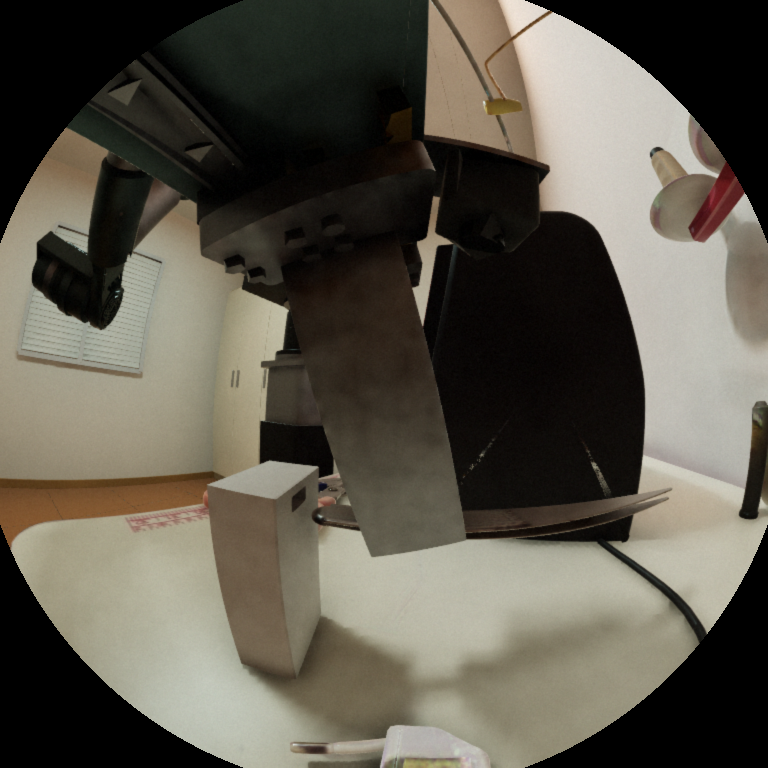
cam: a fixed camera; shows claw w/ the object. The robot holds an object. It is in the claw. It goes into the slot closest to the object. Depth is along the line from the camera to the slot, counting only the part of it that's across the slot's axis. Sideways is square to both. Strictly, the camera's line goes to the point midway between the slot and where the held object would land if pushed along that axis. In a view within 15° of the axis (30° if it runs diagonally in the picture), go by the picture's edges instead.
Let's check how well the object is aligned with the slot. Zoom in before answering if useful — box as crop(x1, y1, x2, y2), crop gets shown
crop(250, 450, 350, 550)
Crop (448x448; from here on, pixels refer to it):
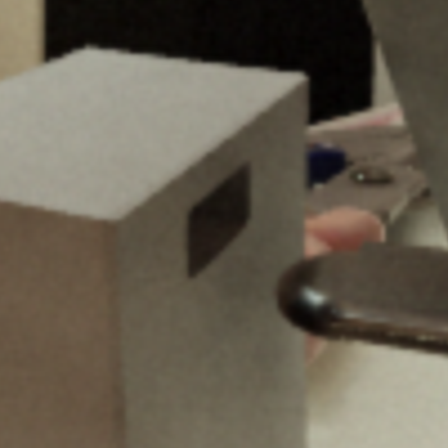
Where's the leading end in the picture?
x=278, y=279
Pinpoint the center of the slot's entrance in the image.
x=220, y=218
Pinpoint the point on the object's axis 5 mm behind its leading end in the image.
x=353, y=291
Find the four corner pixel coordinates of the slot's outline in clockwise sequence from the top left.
x=185, y=213, x=250, y=158, x=249, y=223, x=187, y=286
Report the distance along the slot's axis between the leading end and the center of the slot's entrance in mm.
2.5 mm
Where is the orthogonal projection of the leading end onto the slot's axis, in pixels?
x=259, y=224
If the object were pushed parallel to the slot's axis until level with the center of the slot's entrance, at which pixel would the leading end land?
x=241, y=274
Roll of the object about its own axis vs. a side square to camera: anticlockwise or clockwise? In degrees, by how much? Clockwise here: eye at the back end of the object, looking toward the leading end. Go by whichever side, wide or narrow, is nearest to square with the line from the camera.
anticlockwise, 35°
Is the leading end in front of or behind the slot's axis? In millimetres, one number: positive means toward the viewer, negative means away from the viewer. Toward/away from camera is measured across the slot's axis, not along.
-5.8
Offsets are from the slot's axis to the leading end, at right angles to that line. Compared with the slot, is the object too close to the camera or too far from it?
Too far
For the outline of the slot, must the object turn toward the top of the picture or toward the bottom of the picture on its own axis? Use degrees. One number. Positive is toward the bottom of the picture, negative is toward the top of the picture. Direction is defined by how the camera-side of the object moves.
-12
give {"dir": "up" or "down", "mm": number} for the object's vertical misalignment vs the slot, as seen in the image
{"dir": "down", "mm": 3.4}
